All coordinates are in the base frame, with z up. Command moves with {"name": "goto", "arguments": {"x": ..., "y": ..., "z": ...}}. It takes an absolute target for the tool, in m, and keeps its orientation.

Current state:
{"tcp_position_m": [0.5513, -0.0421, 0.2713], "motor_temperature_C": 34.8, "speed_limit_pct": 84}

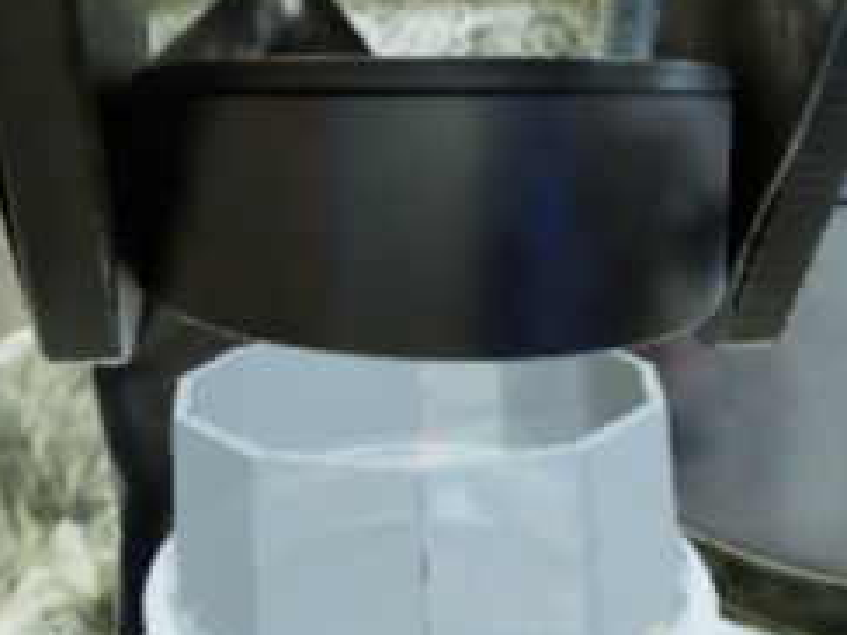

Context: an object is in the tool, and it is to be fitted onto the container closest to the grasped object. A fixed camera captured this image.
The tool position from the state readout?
[0.5513, -0.0421, 0.2713]
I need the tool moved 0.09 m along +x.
{"name": "goto", "arguments": {"x": 0.6413, "y": -0.0421, "z": 0.2713}}
